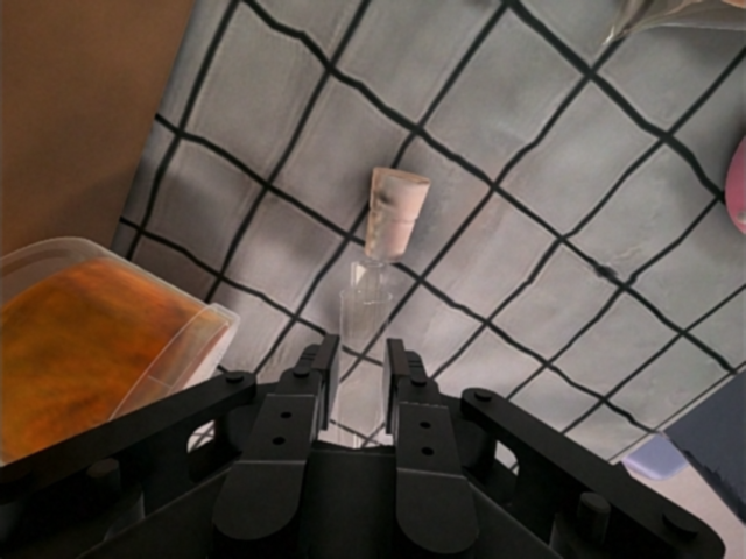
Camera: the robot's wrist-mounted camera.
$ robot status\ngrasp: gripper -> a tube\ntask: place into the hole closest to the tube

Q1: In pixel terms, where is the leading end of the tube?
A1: (368, 263)

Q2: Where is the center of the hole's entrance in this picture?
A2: (382, 255)

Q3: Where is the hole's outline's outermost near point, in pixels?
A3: (381, 261)

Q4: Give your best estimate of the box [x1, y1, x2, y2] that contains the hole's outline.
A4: [366, 249, 398, 262]

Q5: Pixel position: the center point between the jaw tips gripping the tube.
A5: (361, 364)

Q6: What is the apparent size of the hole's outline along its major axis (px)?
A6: 34

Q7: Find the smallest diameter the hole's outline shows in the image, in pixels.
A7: 11

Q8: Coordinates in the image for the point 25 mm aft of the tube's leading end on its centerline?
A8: (364, 324)

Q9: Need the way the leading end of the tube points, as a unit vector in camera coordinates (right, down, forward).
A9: [0.06, -0.98, -0.21]

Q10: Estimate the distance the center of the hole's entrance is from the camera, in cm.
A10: 14.4 cm

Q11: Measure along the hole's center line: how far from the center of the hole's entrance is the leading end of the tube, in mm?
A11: 3.7 mm

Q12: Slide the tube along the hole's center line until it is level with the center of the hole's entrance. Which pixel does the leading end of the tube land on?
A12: (369, 255)

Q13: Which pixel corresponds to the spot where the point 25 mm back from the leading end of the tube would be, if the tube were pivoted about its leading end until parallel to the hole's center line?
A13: (355, 318)

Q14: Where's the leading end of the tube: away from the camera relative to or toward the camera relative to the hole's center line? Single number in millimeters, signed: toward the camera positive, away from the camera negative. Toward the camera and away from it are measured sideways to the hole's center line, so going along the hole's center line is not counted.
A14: 2.8

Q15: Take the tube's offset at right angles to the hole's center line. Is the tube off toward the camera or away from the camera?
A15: toward the camera

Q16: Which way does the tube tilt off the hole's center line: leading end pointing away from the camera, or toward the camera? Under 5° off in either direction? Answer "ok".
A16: Away

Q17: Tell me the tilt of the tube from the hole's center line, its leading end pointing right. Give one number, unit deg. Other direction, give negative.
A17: -9

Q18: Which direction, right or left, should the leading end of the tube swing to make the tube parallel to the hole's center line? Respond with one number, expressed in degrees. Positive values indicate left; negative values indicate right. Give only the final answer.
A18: -9

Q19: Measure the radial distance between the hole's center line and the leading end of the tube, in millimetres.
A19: 5.7
